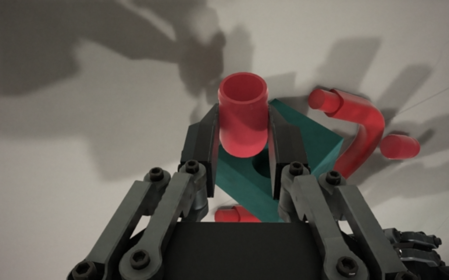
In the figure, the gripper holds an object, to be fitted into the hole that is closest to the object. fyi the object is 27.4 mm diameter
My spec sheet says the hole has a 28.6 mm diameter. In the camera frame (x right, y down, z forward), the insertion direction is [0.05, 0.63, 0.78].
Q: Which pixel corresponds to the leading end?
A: (243, 141)

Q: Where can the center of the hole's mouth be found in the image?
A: (273, 160)

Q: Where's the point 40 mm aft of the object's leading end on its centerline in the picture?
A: (243, 90)

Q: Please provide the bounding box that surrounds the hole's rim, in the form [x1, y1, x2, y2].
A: [251, 142, 296, 179]

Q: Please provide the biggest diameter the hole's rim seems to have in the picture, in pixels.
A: 46 px

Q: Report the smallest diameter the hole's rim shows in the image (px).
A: 36 px

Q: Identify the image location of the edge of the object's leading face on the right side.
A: (265, 142)

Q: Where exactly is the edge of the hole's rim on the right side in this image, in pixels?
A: (296, 161)

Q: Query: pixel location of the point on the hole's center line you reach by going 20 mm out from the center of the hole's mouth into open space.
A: (276, 140)

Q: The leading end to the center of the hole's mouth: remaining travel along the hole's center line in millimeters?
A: 21.7 mm

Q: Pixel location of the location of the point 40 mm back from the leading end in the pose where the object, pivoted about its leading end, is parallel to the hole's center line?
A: (243, 91)

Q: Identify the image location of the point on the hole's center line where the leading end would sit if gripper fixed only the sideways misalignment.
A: (276, 138)

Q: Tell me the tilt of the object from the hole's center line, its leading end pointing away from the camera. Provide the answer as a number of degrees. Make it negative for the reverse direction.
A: -0.7

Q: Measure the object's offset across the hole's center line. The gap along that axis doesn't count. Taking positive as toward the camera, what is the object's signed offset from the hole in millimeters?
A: +3.3 mm
